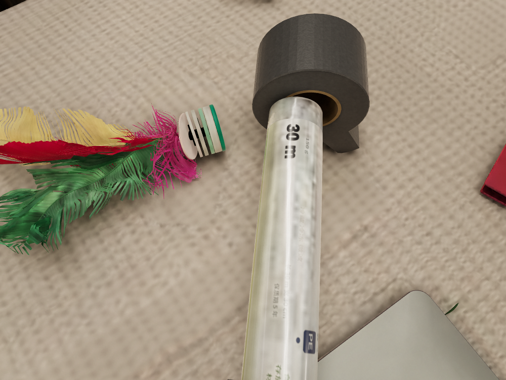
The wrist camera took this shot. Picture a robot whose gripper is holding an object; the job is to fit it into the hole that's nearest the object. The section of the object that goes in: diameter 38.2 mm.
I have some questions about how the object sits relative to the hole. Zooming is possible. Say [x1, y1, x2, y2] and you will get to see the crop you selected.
[190, 70, 440, 320]
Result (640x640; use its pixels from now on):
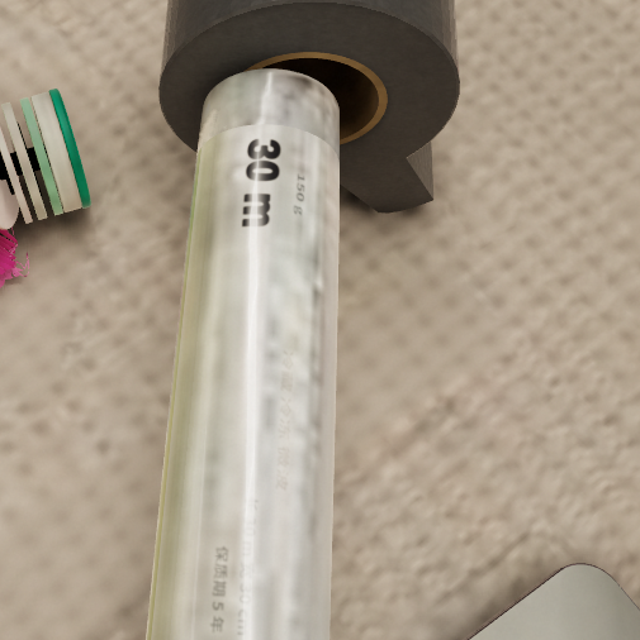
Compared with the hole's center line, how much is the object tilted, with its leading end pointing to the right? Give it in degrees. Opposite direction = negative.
+1
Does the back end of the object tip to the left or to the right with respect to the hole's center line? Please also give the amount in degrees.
1 degree left
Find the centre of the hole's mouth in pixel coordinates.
(305,104)
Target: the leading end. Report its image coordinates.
(270,109)
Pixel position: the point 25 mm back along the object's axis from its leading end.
(265,187)
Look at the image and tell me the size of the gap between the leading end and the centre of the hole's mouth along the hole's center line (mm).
1.6
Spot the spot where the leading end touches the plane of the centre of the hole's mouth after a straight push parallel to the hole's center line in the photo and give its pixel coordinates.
(270,104)
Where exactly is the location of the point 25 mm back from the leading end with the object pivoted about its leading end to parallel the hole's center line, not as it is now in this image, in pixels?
(267,187)
